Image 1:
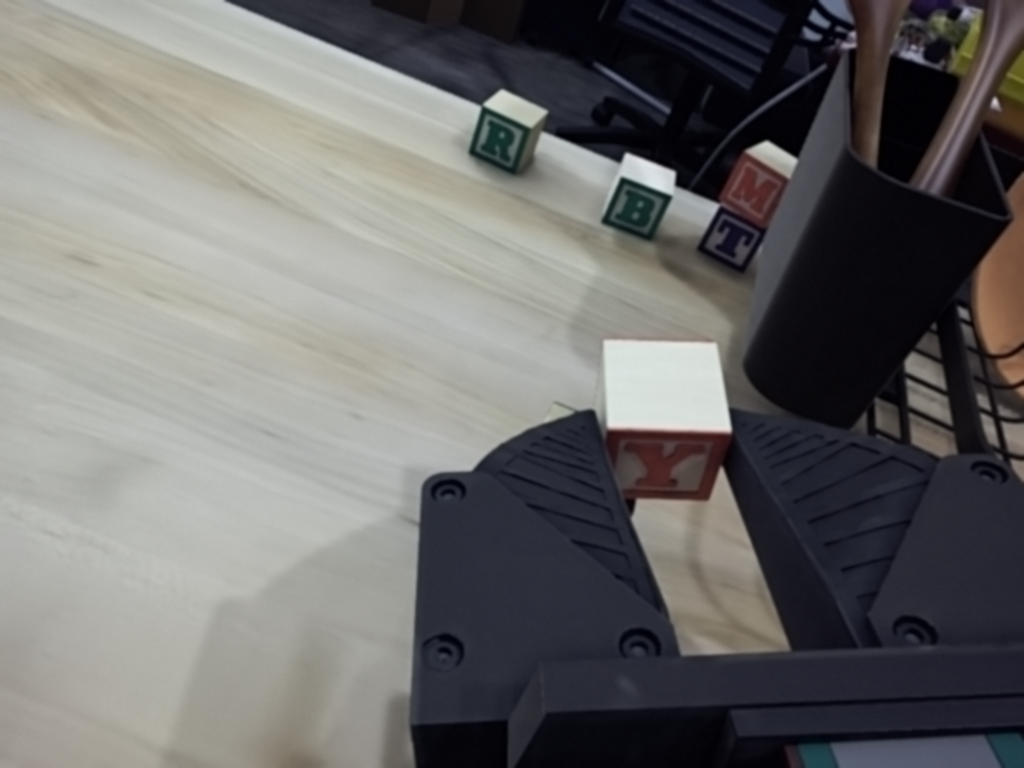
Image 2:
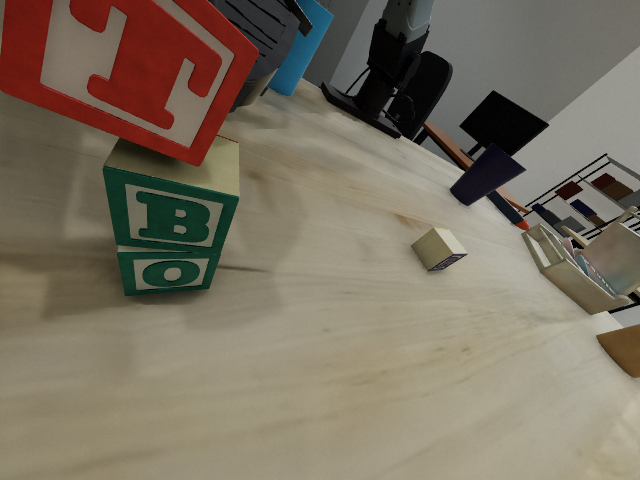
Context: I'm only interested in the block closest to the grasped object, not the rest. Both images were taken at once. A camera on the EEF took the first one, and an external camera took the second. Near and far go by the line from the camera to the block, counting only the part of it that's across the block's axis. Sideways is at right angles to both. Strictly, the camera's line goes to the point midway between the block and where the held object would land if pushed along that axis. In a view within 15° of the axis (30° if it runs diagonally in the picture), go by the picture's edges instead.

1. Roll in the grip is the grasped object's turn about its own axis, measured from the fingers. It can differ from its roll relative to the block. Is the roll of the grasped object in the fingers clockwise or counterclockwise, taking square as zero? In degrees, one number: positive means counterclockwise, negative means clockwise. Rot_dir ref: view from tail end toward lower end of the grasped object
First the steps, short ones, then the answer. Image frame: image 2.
Across its lower end, its midline runs from [19, 60] to [189, 139]
Square in the fingers, that would run from [18, 62] to [188, 136]
So it's rolled about 5° clockwise
Final answer: -5
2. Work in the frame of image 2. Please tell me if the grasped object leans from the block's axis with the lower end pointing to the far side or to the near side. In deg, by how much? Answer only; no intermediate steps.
9° to the near side
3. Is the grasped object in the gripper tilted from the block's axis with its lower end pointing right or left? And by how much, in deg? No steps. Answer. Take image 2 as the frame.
16° left
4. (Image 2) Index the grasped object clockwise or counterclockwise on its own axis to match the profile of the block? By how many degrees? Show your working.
Across its lower end, its midline runs from [19, 60] to [189, 139]
Matched to the block, that would run from [26, 56] to [189, 144]
So it's rolled about 13° counterclockwise
Final answer: 13° clockwise
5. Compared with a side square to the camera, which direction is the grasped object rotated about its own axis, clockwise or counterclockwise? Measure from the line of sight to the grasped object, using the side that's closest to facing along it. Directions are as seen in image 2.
Counterclockwise
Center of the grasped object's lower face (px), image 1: [648, 452]
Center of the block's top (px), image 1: [592, 454]
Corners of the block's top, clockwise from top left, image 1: [553, 400], [647, 437], [635, 513], [531, 472]
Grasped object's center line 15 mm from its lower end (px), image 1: [656, 418]
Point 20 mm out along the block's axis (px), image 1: [619, 404]
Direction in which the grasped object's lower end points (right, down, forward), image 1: [0.00, 0.65, 0.76]
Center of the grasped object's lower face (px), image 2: [122, 108]
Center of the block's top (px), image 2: [187, 151]
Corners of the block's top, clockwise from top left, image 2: [136, 105], [239, 141], [240, 198], [100, 166]
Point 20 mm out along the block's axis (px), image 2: [196, 77]
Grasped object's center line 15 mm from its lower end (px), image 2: [143, 43]
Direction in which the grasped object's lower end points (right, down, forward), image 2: [-0.63, 0.68, 0.37]
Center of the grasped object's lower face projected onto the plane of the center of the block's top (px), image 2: [125, 135]
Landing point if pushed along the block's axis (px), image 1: [638, 469]
